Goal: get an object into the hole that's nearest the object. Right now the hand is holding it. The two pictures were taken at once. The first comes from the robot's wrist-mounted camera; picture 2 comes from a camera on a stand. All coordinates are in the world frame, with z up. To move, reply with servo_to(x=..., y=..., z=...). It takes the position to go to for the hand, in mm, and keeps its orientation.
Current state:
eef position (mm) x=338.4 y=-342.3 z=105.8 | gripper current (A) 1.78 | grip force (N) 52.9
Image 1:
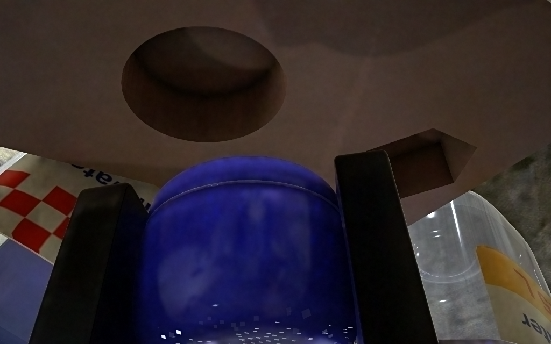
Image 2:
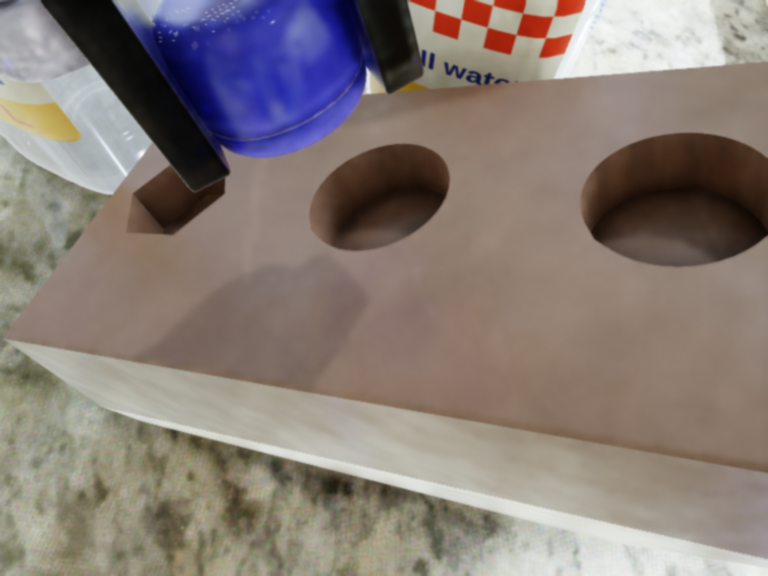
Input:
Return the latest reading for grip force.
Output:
52.9 N
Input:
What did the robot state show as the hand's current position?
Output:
x=338.4 y=-342.3 z=105.8
